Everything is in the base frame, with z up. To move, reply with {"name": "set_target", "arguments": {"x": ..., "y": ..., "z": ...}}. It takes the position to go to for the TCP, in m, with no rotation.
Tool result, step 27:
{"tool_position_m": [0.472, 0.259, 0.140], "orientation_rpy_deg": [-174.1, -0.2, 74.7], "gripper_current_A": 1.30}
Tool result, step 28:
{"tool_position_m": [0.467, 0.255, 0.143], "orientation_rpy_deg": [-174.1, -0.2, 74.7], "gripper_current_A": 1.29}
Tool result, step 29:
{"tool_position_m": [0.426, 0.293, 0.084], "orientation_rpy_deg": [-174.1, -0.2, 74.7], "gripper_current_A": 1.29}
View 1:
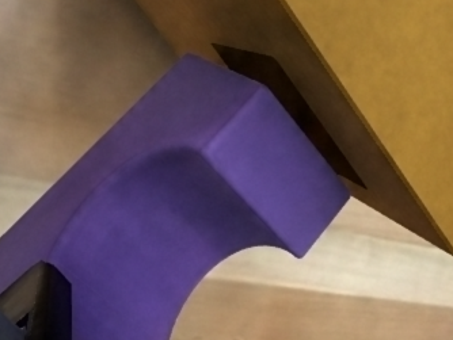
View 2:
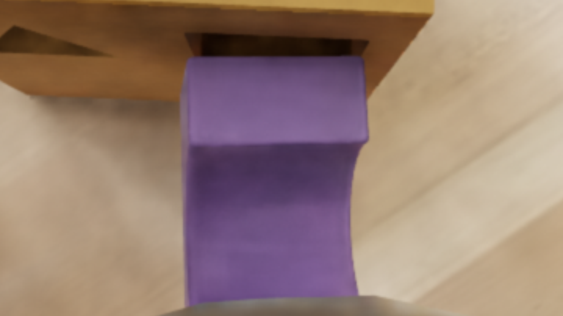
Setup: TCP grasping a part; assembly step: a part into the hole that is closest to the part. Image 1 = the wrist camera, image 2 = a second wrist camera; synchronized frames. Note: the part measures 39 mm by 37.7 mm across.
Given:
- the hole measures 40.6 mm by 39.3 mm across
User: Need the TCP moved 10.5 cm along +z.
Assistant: {"name": "set_target", "arguments": {"x": 0.426, "y": 0.293, "z": 0.189}}
